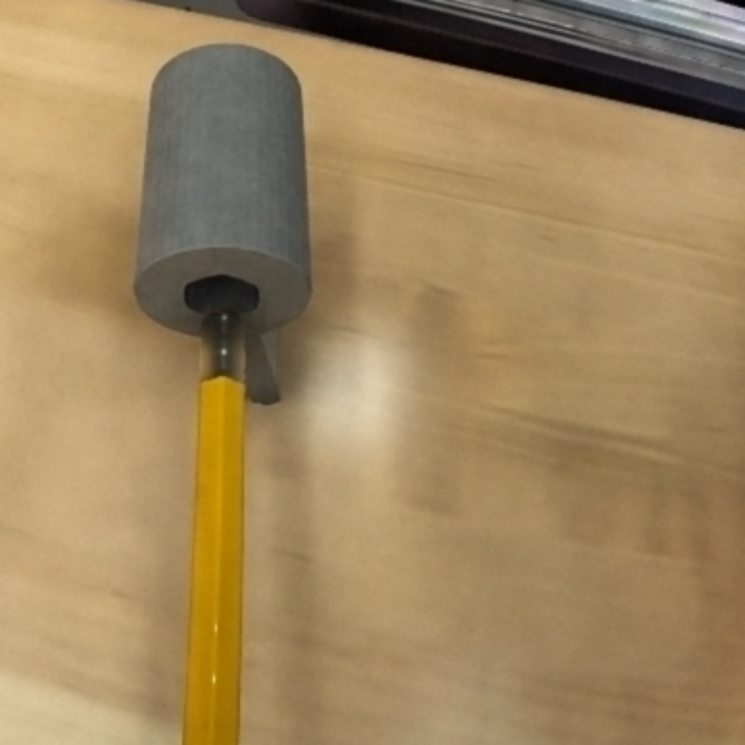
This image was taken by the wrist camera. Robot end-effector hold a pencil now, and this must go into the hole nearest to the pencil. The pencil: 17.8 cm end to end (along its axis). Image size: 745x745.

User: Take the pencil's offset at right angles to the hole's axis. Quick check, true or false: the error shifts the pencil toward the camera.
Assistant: False
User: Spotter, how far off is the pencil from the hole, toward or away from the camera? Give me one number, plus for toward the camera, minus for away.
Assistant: -3.3 mm
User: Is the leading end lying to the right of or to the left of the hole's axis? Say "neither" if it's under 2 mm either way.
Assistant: neither
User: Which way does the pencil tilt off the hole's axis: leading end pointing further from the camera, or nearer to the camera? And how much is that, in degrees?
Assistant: Further, 9 degrees
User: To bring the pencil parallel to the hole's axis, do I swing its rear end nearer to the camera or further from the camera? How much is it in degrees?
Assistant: Further, 9 degrees
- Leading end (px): (222, 317)
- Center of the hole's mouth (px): (222, 296)
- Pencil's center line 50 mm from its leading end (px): (215, 597)
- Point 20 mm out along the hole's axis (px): (219, 406)
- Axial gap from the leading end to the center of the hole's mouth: 2.1 mm
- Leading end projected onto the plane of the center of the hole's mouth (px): (223, 306)
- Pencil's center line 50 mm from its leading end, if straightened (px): (212, 613)
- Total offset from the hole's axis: 3.3 mm
